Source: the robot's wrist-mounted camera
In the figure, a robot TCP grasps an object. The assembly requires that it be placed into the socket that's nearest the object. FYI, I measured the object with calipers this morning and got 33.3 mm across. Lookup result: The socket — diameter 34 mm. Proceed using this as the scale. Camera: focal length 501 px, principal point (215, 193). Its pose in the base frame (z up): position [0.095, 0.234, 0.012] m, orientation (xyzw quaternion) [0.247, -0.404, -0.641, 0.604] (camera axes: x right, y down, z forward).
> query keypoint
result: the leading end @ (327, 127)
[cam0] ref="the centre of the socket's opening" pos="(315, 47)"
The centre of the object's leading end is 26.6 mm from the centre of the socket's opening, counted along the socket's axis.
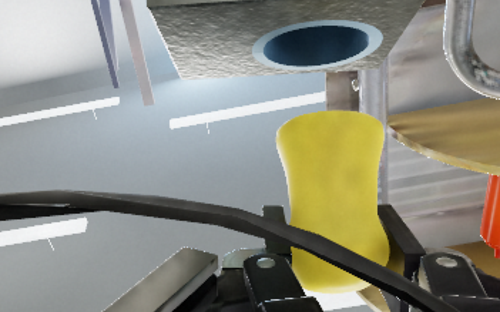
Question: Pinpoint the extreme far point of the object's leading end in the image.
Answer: (328, 143)
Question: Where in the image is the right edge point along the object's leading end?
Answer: (382, 123)
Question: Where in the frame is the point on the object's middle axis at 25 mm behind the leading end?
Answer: (331, 204)
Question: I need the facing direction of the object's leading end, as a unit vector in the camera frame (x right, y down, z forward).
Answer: [0.00, -0.98, 0.21]
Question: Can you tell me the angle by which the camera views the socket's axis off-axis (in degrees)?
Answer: 69
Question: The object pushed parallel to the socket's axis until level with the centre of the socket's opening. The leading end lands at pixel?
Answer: (323, 47)
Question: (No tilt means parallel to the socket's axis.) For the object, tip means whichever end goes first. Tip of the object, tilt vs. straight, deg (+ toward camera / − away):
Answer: -7°
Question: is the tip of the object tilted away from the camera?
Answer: yes
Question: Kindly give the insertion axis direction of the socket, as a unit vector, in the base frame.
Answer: [-0.65, -0.01, -0.76]
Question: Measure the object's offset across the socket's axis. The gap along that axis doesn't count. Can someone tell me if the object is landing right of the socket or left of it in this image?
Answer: It's landing right of it.
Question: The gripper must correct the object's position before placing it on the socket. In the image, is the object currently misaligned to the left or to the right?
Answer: To the right
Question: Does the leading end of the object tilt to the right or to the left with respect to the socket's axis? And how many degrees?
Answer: 0°
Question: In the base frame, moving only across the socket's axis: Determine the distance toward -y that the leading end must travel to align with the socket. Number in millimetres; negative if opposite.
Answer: -3
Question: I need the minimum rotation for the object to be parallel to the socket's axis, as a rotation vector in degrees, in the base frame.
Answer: [0, -7, 0]
